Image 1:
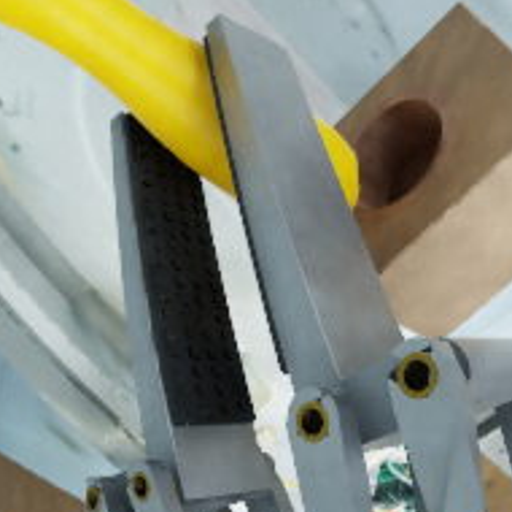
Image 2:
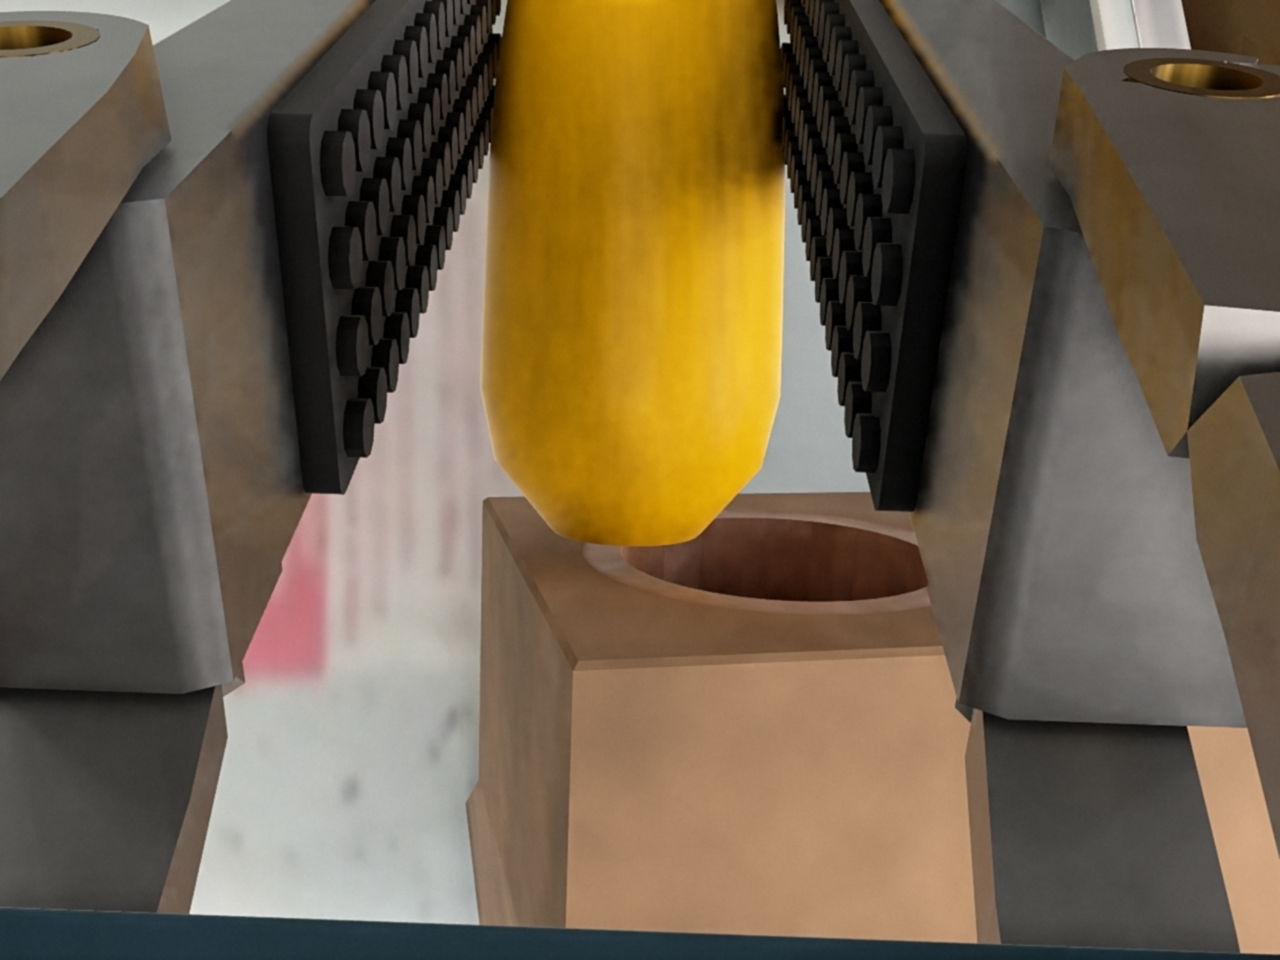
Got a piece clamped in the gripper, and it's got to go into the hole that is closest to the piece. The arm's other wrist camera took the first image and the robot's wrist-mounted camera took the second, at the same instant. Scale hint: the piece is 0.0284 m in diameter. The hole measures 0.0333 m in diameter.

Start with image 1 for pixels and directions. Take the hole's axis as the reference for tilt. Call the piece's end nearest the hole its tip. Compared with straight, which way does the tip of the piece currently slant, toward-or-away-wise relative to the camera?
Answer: Toward the camera
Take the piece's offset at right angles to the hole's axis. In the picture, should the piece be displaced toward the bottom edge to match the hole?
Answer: No
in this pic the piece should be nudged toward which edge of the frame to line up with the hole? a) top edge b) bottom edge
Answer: a
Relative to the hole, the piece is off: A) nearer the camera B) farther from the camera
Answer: B
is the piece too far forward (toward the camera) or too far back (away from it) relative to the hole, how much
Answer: too far back, 1 mm
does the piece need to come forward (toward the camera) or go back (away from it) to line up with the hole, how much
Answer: forward, 1 mm
